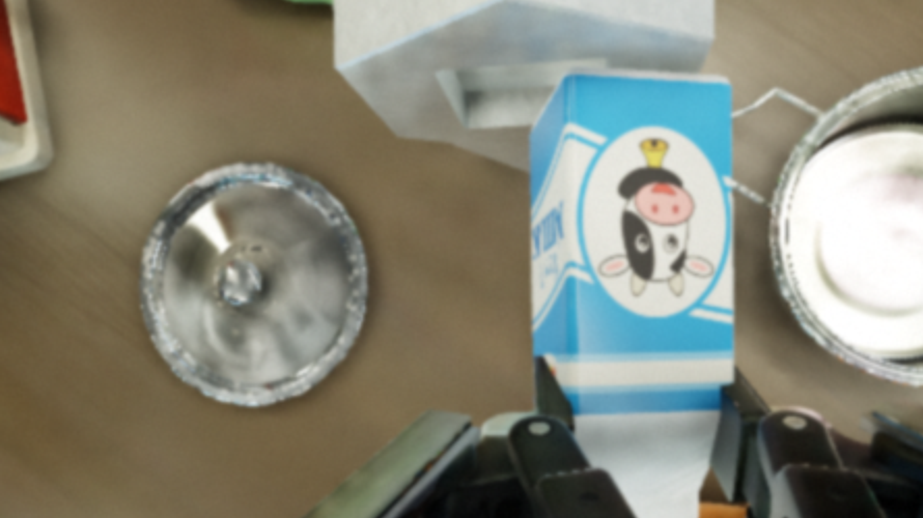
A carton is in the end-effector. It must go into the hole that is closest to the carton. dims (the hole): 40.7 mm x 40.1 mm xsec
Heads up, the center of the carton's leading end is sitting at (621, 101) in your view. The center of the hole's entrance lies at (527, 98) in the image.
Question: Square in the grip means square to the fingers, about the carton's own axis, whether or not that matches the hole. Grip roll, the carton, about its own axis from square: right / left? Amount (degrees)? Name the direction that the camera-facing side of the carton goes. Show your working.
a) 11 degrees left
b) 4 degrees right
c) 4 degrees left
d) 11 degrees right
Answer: Across its leading end, its midline runs from (546, 97) to (694, 105)
Square in the fingers, that would run from (544, 103) to (699, 100)
So it's rolled about 11° right
=> d
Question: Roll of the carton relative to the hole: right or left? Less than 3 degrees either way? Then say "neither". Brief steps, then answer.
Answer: Across its leading end, its midline runs from (546, 97) to (694, 105)
Matched to the hole, that would run from (544, 106) to (701, 96)
So it's rolled about 17° right
=> Right
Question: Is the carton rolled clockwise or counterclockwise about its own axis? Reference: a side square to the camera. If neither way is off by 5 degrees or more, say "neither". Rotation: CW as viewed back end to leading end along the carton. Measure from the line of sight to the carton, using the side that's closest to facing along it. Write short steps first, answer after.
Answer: Across its leading end, its midline runs from (546, 97) to (694, 105)
Square to the camera, that would run from (544, 107) to (702, 95)
So it's rolled about 20° clockwise
=> Clockwise
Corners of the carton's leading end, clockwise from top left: (566, 61), (732, 73), (664, 131), (530, 125)
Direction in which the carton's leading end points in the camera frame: [-0.01, -1.00, 0.00]
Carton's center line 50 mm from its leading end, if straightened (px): (624, 301)
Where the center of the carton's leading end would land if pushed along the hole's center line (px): (621, 90)
